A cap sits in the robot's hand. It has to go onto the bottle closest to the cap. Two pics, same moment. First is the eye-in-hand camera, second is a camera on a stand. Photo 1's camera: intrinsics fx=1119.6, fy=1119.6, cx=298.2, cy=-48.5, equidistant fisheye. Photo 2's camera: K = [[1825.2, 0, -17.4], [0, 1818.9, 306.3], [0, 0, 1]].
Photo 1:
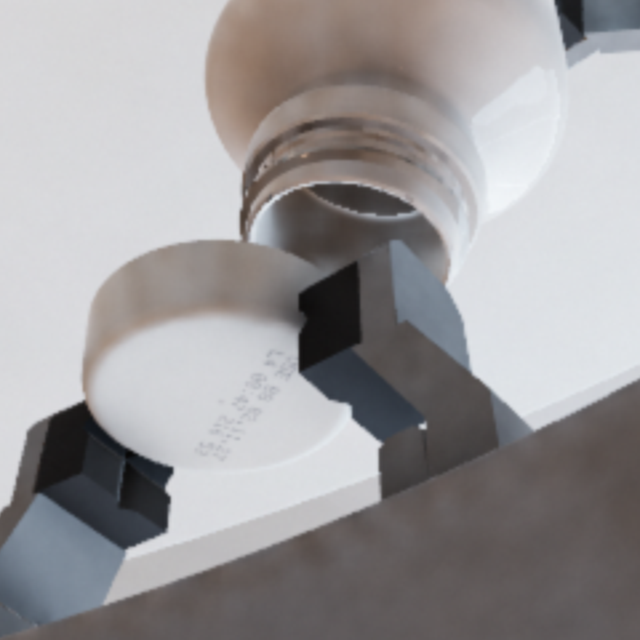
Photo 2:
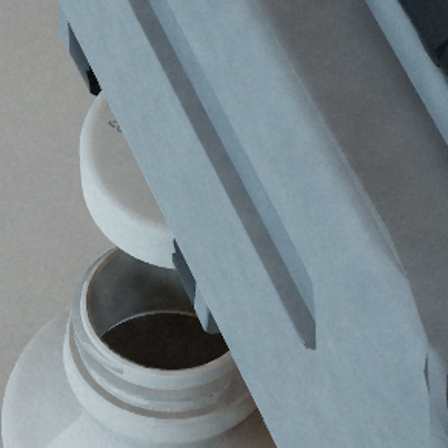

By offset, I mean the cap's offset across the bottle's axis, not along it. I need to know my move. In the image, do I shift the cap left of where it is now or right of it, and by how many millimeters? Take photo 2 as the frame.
Left of it, 2.3 mm

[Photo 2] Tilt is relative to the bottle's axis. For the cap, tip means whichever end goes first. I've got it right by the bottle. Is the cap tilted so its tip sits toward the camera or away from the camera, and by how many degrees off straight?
Tip away from the camera, 13°

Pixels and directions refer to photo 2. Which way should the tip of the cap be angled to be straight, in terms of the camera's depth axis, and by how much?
Toward the camera, 13°

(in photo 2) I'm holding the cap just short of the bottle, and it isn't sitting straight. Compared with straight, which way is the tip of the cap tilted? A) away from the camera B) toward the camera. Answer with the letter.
A

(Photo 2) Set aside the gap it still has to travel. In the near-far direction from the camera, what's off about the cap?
It's too far from the camera.

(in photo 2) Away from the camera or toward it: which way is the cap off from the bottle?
away

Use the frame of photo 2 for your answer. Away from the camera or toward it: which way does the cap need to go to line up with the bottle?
toward
